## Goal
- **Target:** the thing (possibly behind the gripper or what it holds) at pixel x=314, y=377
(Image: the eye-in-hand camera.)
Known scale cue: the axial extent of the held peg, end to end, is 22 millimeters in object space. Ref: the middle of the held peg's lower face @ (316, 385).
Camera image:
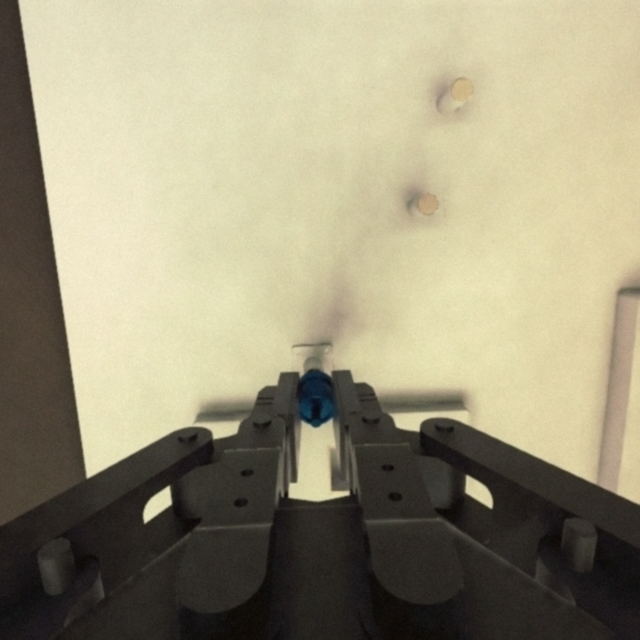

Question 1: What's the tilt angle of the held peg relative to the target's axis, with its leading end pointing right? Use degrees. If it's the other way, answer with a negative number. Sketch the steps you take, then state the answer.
Leading end at (316, 385)
20 mm back along its center line: (316, 420)
If it were straight, that would be at (318, 405)
The difference has a component of 2.9 px left
At about 2.96 px/mm, that's 2.9 / 2.96 = 1.0 mm
Its back end leans asin(1.0 / 20) = 3° that way, so its leading end points right
Answer: 3

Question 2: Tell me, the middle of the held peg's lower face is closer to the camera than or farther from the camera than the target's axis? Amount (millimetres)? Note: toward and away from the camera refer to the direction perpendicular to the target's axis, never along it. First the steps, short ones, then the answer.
Leading end at (316, 385), target at (314, 377)
Gap along the axis ≈ 3.1 mm
Pushed straight on, it lands at (315, 382)
Its miss has a component of 4.8 px farther from the camera
Scale that way ≈ 2.46 px/mm
Offset = 4.8 / 2.46 = 2.0 mm
Answer: Farther, 2.0 mm

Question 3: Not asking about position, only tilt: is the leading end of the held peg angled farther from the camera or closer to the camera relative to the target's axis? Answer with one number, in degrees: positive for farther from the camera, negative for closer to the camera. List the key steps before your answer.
If it were straight, the held peg would be seen about 20° from end-on
It's seen about 36° from end-on
Its back end leans 36 - 20 = 16° farther from the camera, so its leading end points closer to the camera
Answer: -16
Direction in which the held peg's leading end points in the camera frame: [-0.02, -0.46, 0.89]
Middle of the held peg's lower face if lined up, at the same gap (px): (315, 380)
